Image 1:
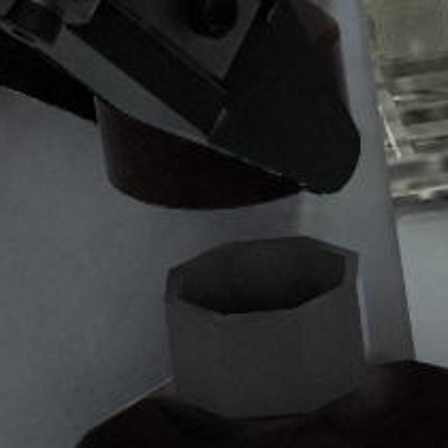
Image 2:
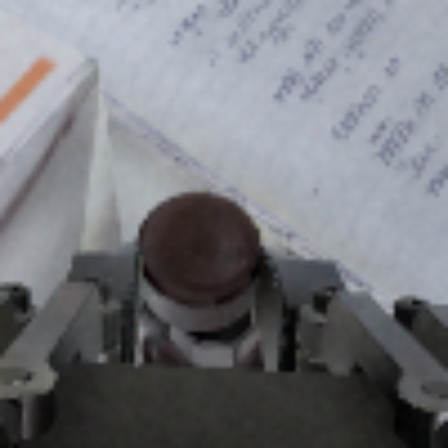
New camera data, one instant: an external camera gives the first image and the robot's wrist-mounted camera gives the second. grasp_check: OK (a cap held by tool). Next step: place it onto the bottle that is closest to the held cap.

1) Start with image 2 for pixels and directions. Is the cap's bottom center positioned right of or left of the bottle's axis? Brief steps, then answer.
Bottom at (198, 274), bottle at (217, 304)
Gap along the axis ≈ 11.9 mm
Pushed straight on, it lands at (196, 296)
Its miss has a component of 21.0 px left
Scale that way ≈ 4.29 px/mm
Offset = 21.0 / 4.29 = 4.9 mm
Final answer: left
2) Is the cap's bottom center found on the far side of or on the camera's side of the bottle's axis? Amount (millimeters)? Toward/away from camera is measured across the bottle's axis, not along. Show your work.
Image 2: bottom at (198, 274), bottle at (217, 304)
Image 1: bottom at (231, 162), bottle at (262, 277)
Let g be the gap along the axis, d the offset away from image 2's camera, and s the offset to the right in image 2
s ≈ -4.9 mm
In image 2 it looks 6.0 mm out along the axis: 0.4 g + 0.92 d + 0.02 s = 6.0
In image 1 it looks 12.9 mm out along the axis: 0.92 g + 0.24 d - 0.32 s = 12.9
Solving: g = 11.9 mm, d = 1.4 mm
Final answer: 1.4 mm to the far side
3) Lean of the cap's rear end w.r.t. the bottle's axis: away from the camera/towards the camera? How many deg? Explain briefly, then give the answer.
If it were straight, the cap would be seen about 25° from end-on
It's seen about 25° from end-on
Its rear end leans 25 - 25 = 0°
Final answer: 0°
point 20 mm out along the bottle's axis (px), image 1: (241, 107)
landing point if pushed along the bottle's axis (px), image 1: (244, 262)
